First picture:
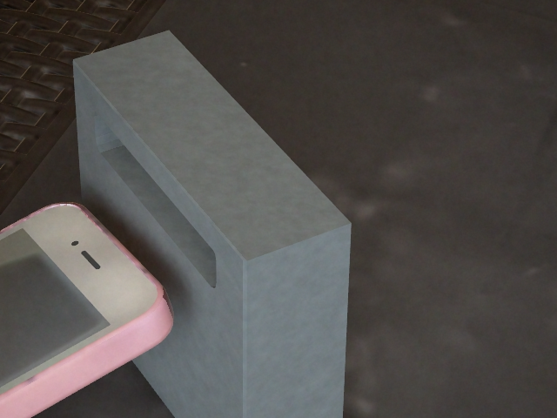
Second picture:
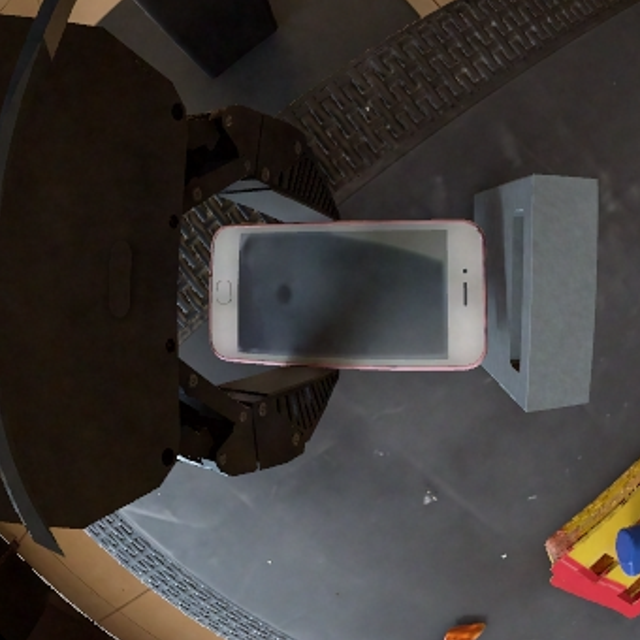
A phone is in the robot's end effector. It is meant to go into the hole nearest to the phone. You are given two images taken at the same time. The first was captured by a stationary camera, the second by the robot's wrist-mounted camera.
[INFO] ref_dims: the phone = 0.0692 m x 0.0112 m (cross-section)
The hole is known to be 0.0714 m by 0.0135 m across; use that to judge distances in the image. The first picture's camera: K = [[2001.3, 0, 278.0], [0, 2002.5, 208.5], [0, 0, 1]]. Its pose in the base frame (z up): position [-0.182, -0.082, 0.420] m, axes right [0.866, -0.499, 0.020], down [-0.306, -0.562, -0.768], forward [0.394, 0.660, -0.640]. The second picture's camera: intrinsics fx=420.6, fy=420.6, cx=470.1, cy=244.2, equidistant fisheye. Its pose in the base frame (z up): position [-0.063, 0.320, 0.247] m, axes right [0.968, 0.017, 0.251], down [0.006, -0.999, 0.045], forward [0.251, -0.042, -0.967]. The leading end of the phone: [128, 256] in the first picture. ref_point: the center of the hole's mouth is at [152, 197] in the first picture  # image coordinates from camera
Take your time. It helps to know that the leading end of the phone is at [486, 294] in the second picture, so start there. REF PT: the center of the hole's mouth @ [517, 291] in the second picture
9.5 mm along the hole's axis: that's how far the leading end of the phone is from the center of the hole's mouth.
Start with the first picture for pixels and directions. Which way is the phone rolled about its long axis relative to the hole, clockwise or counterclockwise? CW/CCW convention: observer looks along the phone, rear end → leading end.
Counterclockwise
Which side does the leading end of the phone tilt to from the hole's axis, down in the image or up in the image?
Up
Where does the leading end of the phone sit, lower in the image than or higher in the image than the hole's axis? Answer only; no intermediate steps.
Lower
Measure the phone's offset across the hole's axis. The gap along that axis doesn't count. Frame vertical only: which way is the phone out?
Toward the bottom
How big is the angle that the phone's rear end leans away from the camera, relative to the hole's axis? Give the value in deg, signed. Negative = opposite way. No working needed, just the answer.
+7
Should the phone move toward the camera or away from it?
toward
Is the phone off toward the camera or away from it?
away
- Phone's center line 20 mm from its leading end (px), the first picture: [64, 292]
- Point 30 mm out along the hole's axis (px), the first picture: [51, 232]
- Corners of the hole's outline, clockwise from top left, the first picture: [93, 109], [216, 253], [216, 293], [96, 147]
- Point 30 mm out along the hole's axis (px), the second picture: [449, 293]
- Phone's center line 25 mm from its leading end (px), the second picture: [432, 294]
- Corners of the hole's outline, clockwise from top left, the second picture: [513, 210], [524, 208], [519, 373], [509, 364]
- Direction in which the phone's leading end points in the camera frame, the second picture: [1.00, -0.01, 0.05]
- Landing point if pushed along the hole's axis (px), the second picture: [505, 293]
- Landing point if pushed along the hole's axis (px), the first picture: [159, 245]
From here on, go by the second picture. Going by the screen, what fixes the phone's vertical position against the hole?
Bring it higher
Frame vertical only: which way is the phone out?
Toward the bottom
